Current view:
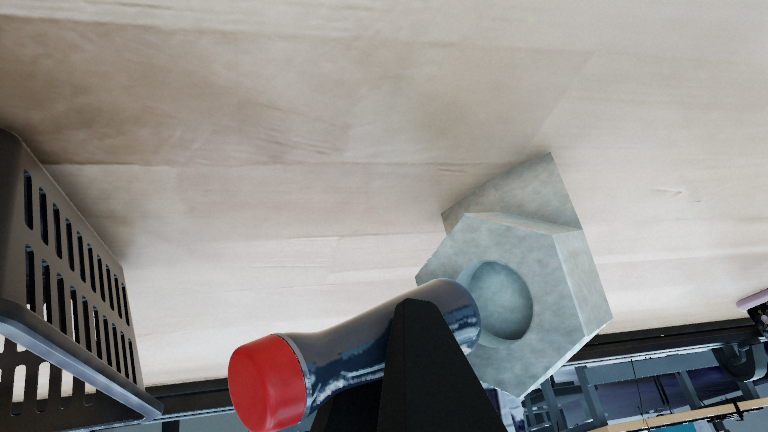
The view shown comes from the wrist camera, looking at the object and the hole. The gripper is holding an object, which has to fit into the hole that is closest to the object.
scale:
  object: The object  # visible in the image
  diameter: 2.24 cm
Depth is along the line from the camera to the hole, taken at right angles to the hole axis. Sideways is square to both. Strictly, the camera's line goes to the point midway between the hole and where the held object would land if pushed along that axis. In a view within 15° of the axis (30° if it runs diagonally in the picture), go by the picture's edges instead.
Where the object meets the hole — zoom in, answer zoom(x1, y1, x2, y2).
zoom(180, 2, 610, 432)
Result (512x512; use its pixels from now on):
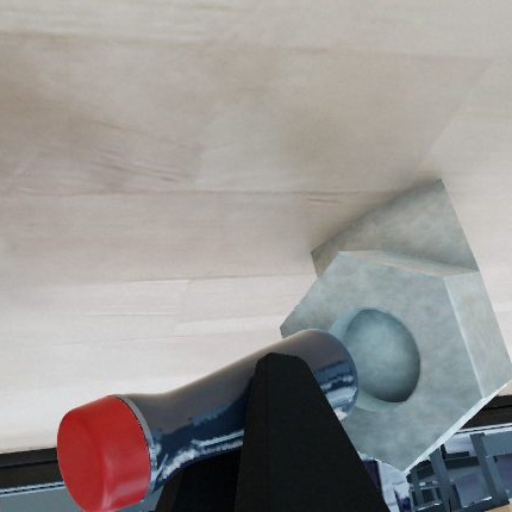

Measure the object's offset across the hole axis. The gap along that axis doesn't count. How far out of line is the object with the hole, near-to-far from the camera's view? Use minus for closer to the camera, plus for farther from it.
+8 mm

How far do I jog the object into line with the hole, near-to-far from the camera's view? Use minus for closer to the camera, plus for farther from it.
-8 mm

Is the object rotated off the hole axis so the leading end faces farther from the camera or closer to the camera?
Closer

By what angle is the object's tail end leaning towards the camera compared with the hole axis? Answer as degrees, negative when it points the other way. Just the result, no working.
-10
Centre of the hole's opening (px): (369, 358)
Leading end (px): (321, 374)
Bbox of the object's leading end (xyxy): [286, 328, 360, 421]
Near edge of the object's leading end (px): (356, 362)
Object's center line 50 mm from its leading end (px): (144, 439)
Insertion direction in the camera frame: [0.61, -0.02, 0.79]
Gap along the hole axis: 10 mm
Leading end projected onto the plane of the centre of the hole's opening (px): (341, 367)
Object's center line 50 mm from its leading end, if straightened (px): (172, 427)
